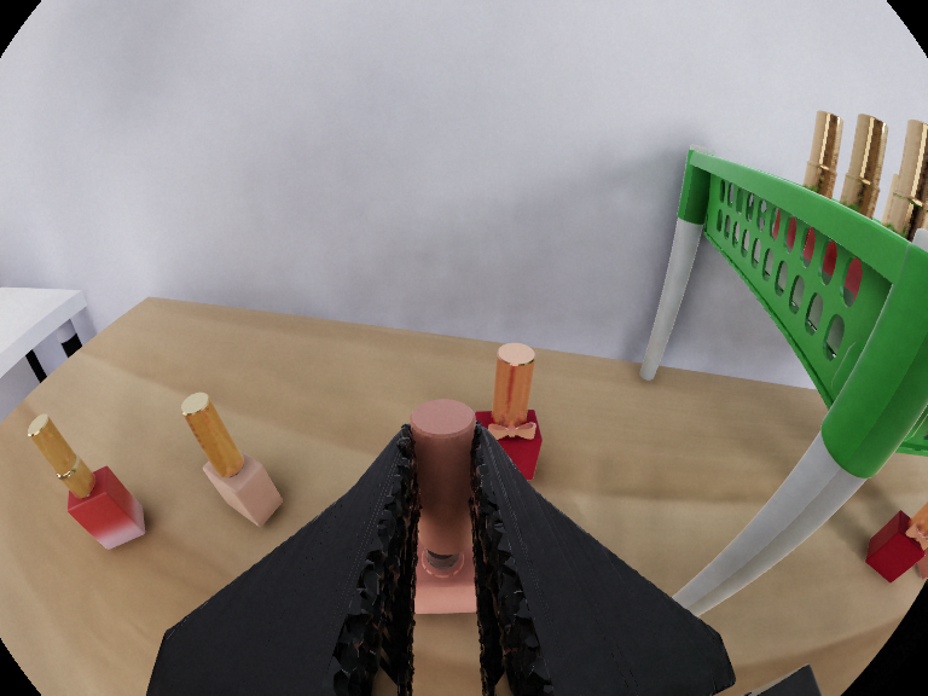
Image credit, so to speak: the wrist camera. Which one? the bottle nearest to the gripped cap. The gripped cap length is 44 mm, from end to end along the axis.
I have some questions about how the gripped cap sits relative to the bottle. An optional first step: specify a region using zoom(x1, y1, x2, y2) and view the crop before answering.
zoom(350, 450, 510, 610)
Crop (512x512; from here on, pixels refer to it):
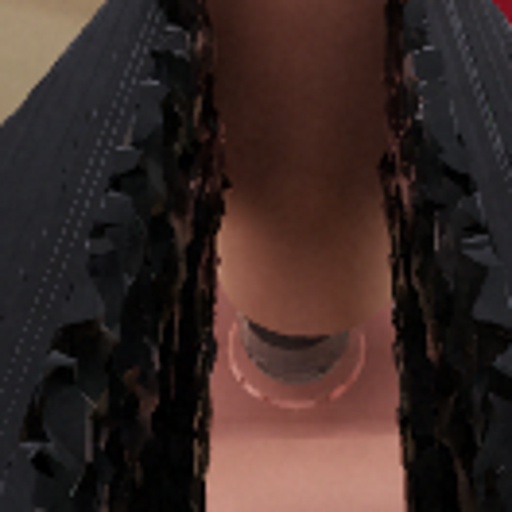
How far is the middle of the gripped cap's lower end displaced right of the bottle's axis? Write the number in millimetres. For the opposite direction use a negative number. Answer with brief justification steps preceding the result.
Bottom at x=309, y=263, bottle at x=292, y=306
Gap along the axis ≈ 10.4 mm
Pushed straight on, it lands at x=312, y=308
Its miss has a component of 19.7 px right
Scale that way ≈ 9.92 px/mm
Offset = 19.7 / 9.92 = 2.0 mm
=> +2.0
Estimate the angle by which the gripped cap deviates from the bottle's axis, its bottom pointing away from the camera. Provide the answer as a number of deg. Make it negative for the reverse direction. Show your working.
If it were straight, the gripped cap would be seen about 27° from end-on
It's seen about 37° from end-on
Its top leans 37 - 27 = 10° away from the camera, so its bottom points towards the camera
=> -10
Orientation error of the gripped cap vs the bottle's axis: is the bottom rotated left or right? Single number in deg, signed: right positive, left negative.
-1
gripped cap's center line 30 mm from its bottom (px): x=300, y=35
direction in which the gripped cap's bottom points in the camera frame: [0.00, 0.91, 0.42]
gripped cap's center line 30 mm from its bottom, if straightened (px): x=299, y=84
